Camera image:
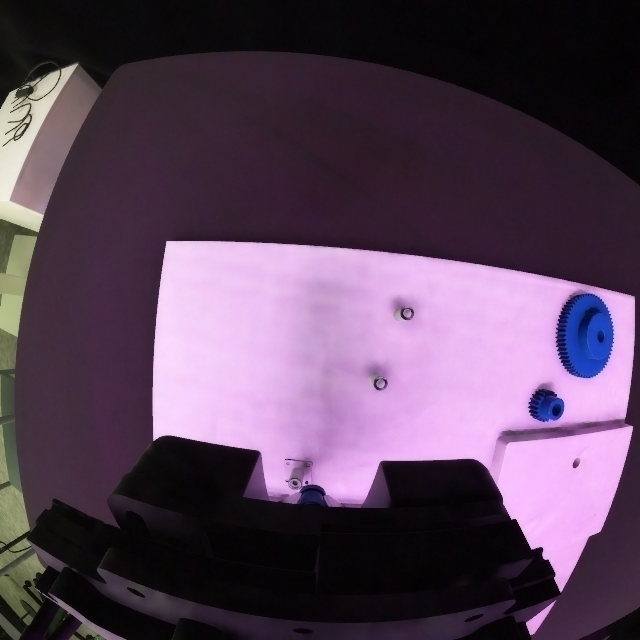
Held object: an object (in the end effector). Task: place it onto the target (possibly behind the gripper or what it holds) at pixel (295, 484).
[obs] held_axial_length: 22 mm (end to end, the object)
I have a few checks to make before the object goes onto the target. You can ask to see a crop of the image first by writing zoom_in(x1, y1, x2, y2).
zoom_in(250, 440, 350, 540)
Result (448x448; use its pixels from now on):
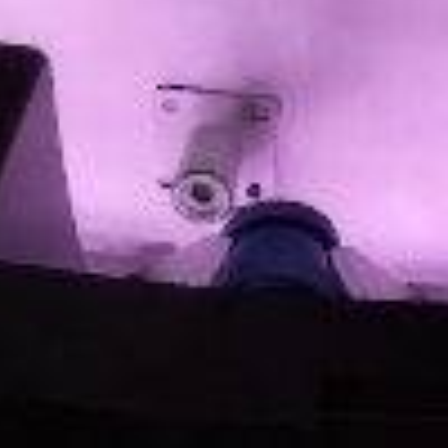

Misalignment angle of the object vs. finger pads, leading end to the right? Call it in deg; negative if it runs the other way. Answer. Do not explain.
0

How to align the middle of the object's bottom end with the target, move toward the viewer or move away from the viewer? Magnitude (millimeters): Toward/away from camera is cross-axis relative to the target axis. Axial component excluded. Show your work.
Leading end at (280, 243), target at (202, 198)
Gap along the axis ≈ 16.5 mm
Pushed straight on, it lands at (286, 181)
Its miss has a component of 30.2 px toward the viewer
Scale that way ≈ 6.61 px/mm
Offset = 30.2 / 6.61 = 4.6 mm
=> 4.6 mm away

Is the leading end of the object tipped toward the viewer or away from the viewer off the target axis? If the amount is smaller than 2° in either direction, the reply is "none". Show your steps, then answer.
Leading end at (280, 243)
10 mm back along its center line: (276, 295)
If it were straight, that would be at (275, 286)
The difference has a component of 9.6 px away from the viewer
At about 7.29 px/mm, that's 9.6 / 7.29 = 1.3 mm
Its rear end leans asin(1.3 / 10) = 7° that way, so its leading end points toward the viewer
=> Toward
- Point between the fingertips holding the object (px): (272, 268)
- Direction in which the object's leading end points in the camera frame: [0.02, -0.10, 1.00]
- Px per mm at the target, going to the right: 7.8
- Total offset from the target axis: 11.3 mm
